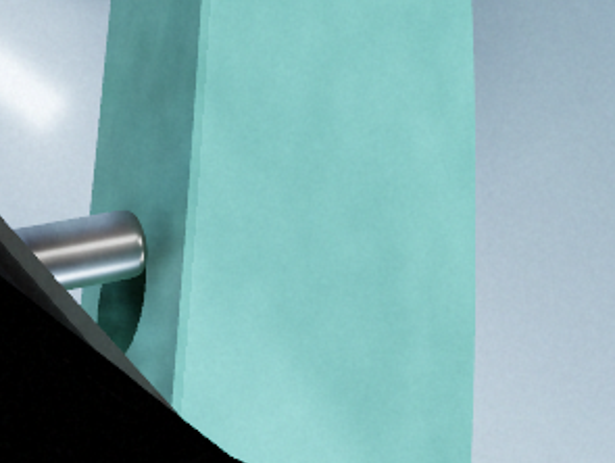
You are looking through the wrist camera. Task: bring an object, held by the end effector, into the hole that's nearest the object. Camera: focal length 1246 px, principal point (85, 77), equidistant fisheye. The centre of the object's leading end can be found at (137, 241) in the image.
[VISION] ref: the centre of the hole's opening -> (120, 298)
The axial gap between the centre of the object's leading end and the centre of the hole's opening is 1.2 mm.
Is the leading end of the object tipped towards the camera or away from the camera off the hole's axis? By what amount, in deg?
2° away
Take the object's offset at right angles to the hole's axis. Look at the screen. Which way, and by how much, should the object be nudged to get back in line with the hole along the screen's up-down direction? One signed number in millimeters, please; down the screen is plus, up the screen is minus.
+4 mm
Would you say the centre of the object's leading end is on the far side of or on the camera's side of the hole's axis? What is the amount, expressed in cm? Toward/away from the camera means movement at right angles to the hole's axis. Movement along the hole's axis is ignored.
0.5 cm to the camera's side
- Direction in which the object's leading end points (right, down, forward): [0.93, -0.13, 0.34]
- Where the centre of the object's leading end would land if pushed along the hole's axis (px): (153, 244)
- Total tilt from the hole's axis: 20°
